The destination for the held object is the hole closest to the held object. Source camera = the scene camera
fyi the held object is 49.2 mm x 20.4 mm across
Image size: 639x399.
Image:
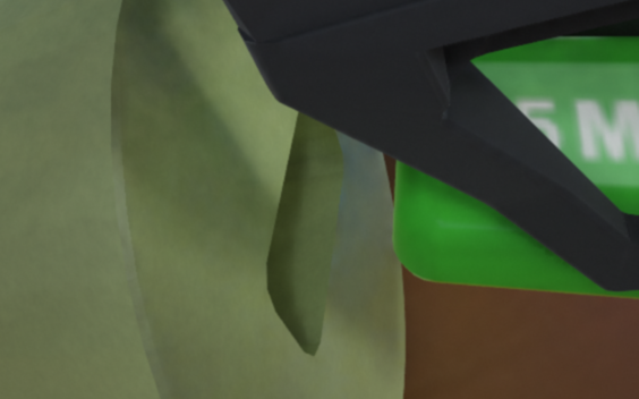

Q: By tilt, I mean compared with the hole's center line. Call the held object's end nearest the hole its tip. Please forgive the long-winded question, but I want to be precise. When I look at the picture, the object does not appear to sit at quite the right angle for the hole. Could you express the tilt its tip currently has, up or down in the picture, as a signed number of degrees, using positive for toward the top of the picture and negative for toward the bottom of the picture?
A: +13°
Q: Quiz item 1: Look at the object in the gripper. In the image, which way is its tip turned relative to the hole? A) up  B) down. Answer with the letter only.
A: A
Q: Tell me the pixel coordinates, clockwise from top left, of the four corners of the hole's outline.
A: (306, 73), (346, 153), (316, 370), (260, 290)
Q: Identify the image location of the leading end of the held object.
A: (396, 151)
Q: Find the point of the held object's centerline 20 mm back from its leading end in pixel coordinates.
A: (508, 155)
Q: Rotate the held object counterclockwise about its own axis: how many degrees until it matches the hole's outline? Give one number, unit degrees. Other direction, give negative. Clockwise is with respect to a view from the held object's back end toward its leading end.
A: -6
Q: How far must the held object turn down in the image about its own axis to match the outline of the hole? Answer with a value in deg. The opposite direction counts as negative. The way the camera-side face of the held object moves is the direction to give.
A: -6
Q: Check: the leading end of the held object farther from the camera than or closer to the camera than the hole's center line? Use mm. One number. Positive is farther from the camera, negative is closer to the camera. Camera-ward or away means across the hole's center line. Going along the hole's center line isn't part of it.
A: 18
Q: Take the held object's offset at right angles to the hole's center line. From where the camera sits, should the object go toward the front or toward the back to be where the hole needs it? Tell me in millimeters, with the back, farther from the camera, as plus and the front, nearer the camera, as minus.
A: -18 mm
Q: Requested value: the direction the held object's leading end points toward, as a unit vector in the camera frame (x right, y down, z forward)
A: [-0.97, -0.05, 0.26]
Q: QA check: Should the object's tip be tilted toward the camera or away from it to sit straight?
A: The tip should be tilted 14° away from the camera.
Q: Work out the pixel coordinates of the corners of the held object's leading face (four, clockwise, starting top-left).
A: (402, 42), (393, 215), (390, 270), (399, 103)
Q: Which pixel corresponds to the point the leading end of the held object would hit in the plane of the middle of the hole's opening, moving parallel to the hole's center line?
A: (335, 163)
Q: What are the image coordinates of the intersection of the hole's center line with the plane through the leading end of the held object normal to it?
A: (378, 198)
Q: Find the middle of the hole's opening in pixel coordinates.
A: (311, 209)
